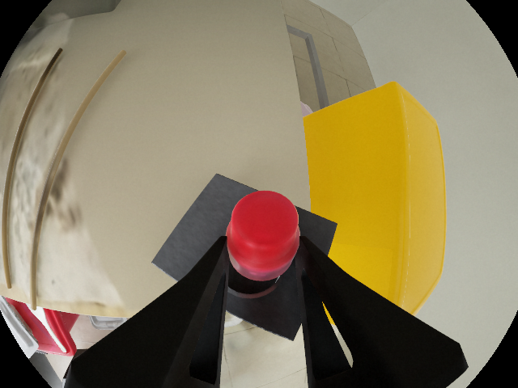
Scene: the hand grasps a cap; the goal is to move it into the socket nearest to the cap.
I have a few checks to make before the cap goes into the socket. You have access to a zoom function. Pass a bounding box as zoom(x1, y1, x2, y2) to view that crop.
zoom(190, 150, 350, 310)
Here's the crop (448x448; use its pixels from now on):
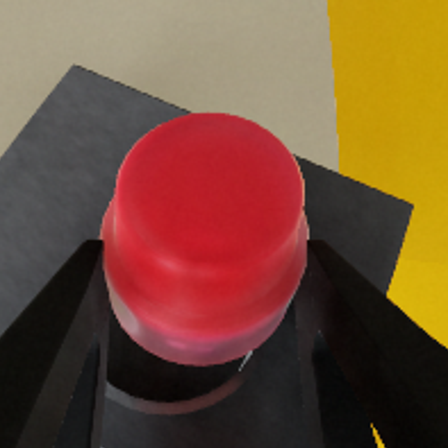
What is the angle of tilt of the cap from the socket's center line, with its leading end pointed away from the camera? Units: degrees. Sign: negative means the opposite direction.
-8
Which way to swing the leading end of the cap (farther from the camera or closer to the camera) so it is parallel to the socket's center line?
Farther
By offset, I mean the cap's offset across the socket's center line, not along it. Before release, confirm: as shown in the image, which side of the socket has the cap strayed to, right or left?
Right
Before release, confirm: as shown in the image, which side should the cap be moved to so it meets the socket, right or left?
Left
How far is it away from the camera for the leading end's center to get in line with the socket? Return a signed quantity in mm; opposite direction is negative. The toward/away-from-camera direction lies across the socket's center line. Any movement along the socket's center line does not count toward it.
-5
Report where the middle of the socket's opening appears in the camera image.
(168, 307)
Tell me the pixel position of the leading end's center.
(200, 275)
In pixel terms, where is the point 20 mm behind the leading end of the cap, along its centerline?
(206, 217)
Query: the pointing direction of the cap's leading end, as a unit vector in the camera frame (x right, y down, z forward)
[-0.03, 0.68, 0.74]
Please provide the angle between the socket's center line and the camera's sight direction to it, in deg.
15
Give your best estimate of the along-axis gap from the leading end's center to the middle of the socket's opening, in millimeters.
4
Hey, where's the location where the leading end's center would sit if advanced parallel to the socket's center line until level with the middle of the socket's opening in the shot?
(199, 282)
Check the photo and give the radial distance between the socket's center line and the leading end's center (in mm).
8
